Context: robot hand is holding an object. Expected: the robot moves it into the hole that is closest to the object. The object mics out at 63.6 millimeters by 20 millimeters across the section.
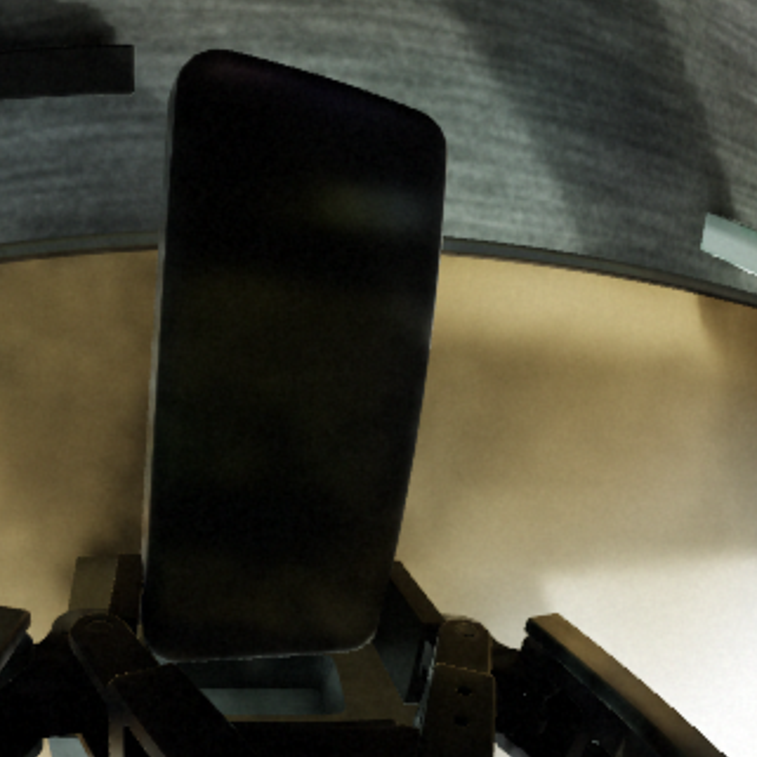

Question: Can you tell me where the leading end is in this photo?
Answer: [255, 640]
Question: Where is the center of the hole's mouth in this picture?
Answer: [232, 683]
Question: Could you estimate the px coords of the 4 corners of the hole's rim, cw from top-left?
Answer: [120, 650], [333, 654], [348, 713], [116, 712]
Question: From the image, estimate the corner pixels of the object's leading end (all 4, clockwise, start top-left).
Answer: [153, 623], [337, 617], [359, 656], [159, 666]
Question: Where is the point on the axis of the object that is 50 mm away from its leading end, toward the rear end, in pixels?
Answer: [277, 467]
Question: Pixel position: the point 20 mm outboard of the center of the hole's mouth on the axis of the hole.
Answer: [240, 637]
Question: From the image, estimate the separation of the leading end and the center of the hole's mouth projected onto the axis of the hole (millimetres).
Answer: 21 mm
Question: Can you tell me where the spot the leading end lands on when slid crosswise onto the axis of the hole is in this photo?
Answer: [240, 636]
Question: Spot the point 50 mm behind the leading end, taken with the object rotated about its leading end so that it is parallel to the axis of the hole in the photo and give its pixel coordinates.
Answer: [284, 486]
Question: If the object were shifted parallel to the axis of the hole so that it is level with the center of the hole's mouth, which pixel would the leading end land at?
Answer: [246, 686]
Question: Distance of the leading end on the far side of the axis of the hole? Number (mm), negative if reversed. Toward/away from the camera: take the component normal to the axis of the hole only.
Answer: 0
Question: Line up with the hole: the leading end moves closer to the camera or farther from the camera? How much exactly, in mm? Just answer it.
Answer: 0 mm
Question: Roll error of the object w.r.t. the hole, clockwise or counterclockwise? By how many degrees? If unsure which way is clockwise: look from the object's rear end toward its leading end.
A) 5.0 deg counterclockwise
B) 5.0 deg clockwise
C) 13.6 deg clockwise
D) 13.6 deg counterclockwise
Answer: A
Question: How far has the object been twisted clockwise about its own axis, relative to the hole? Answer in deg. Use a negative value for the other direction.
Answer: -5.0
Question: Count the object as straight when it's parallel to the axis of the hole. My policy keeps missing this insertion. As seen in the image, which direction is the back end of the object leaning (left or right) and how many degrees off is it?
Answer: Left, 2.5 degrees
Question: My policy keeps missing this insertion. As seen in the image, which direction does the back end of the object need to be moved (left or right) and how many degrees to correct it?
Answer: Right, 2.5 degrees
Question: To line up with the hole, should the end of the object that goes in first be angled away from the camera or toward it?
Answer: away
